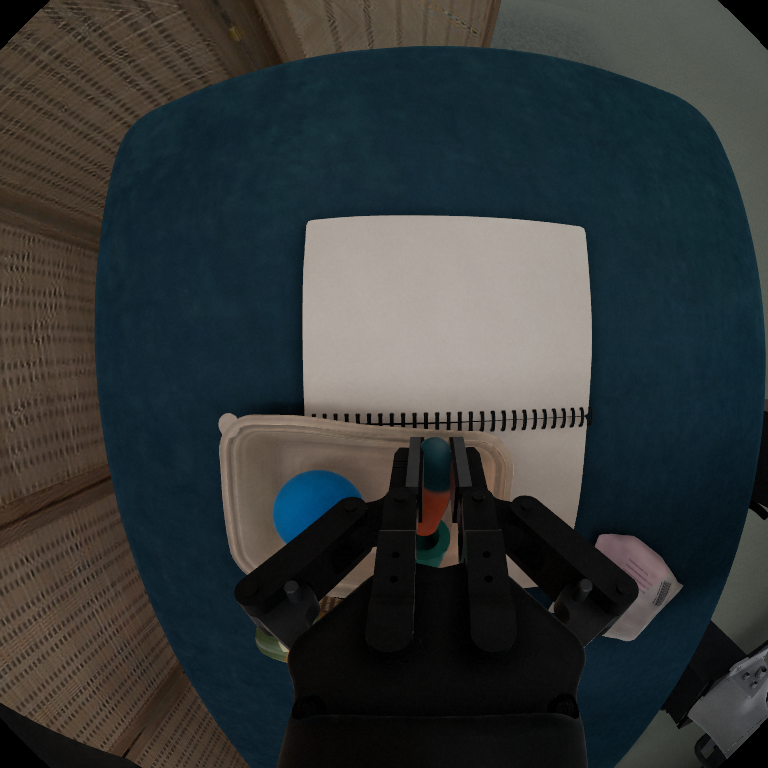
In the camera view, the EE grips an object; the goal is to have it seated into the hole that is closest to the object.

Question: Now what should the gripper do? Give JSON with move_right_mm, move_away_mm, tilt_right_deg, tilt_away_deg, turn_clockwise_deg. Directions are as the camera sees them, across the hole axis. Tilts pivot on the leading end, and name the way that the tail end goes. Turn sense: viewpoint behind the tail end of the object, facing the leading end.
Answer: {"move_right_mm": 2.1, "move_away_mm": -1.7, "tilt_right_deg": -1, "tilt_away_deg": -4, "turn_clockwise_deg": 0}
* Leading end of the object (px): (421, 522)
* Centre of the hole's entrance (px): (421, 534)
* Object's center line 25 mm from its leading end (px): (430, 494)
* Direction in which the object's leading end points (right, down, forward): [-0.10, 0.84, 0.53]
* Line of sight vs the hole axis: 31.4 deg
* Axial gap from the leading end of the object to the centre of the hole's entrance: 10.4 mm
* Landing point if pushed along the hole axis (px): (418, 531)
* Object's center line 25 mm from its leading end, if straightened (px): (428, 496)
